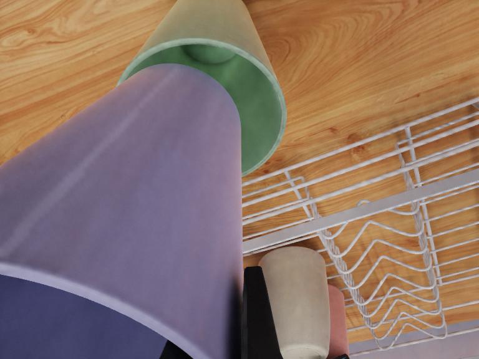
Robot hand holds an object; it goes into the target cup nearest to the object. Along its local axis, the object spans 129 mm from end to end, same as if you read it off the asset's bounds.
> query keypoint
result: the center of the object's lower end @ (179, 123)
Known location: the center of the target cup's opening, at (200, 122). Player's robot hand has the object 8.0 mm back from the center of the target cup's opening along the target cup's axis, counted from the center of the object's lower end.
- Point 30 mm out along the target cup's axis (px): (196, 159)
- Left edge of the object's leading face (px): (118, 109)
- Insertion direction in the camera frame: [-0.01, -0.67, 0.74]
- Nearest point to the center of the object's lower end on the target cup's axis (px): (199, 131)
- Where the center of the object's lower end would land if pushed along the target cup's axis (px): (180, 114)
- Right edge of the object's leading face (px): (239, 137)
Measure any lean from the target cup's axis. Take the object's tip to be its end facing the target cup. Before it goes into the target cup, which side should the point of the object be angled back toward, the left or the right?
It should be angled back toward the left.
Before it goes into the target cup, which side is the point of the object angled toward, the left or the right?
It's angled toward the right.
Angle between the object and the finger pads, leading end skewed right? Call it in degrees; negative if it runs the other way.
3
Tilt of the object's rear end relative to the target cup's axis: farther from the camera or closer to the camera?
Closer
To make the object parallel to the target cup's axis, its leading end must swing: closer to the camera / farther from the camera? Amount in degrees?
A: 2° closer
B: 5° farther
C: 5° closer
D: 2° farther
C
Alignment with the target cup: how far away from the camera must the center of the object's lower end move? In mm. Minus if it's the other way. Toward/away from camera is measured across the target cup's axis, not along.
2.9
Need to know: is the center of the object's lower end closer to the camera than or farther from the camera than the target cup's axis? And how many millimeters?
Closer, 2.9 mm
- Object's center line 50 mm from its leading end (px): (149, 184)
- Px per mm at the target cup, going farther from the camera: 1.6
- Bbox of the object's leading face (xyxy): [118, 62, 240, 174]
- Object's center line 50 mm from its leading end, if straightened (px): (166, 195)
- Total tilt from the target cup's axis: 9°
